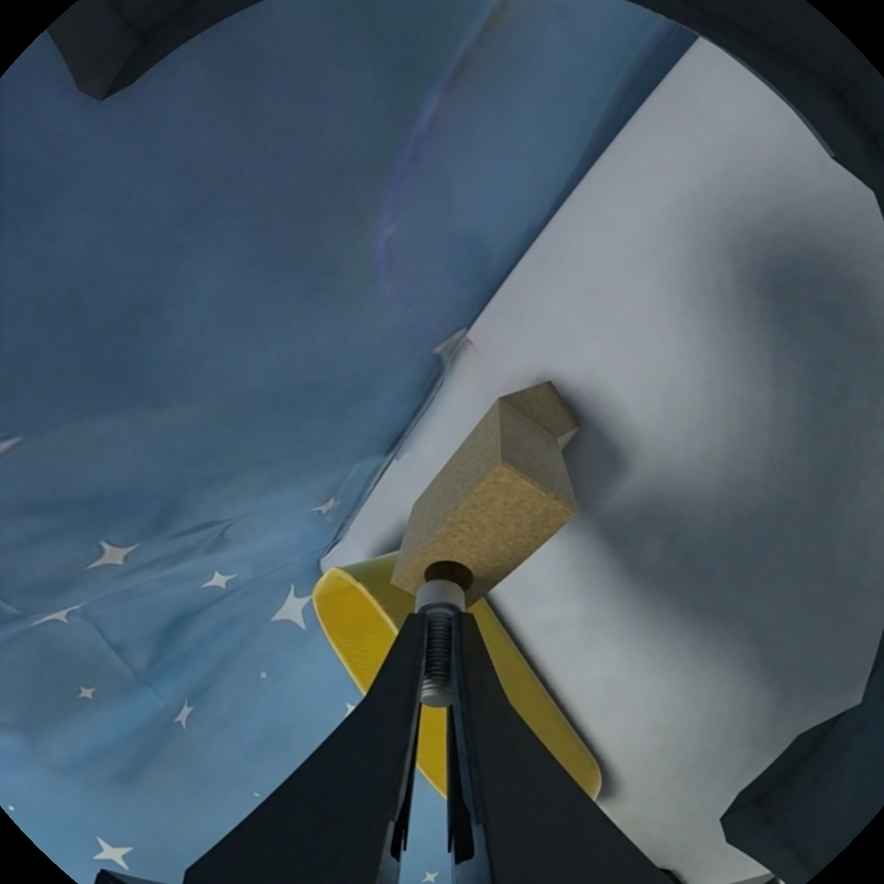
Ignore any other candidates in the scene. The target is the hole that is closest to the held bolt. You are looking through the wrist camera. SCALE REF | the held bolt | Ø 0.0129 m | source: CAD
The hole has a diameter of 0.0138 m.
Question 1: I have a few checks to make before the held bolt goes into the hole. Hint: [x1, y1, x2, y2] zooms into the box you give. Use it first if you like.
[300, 480, 540, 720]
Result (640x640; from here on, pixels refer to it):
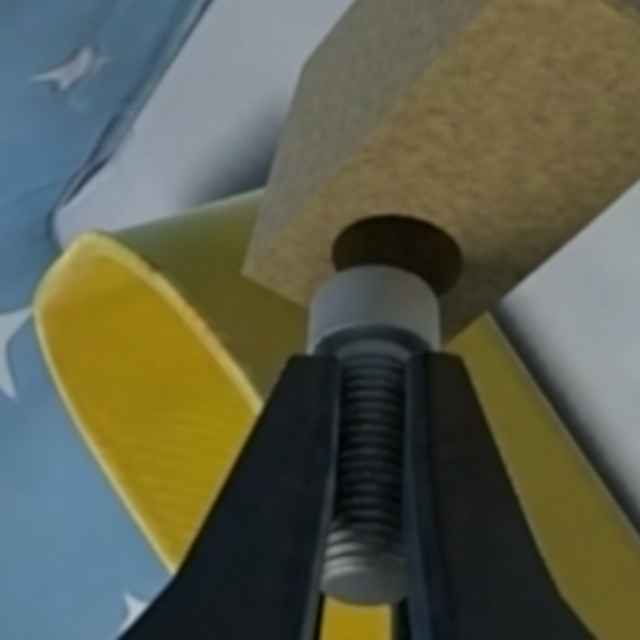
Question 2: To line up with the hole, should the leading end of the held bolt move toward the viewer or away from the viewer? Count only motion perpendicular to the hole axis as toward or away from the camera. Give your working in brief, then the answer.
Leading end at [374, 304], hole at [397, 260]
Gap along the axis ≈ 3.8 mm
Pushed straight in, it lands at [379, 277]
Its miss has a component of 19.0 px away from the viewer
Scale that way ≈ 6.32 px/mm
Offset = 19.0 / 6.32 = 3.0 mm
Answer: toward
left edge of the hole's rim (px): [330, 250]
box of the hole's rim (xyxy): [330, 213, 464, 304]
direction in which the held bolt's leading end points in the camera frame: [0.02, -0.46, 0.89]
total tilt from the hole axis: 5 degrees
